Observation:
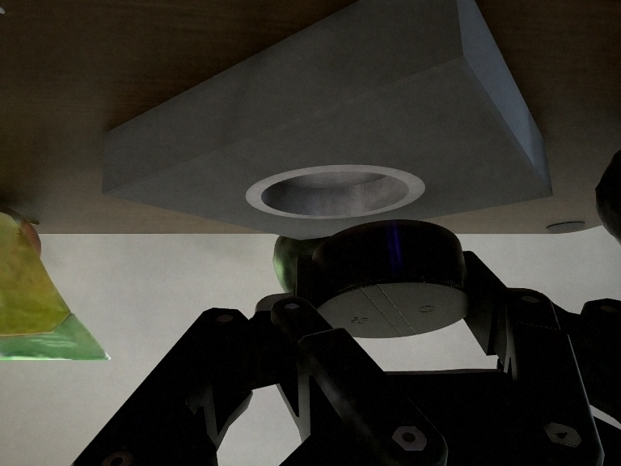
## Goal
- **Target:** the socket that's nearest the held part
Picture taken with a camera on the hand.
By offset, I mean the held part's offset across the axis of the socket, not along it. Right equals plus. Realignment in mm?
-18.0 mm

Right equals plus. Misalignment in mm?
18.0 mm

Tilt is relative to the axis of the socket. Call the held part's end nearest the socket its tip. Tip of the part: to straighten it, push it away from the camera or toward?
Toward

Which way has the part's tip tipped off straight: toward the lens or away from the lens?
Away from the lens, by 19°.

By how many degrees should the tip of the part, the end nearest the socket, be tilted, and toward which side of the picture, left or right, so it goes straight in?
2° to the right
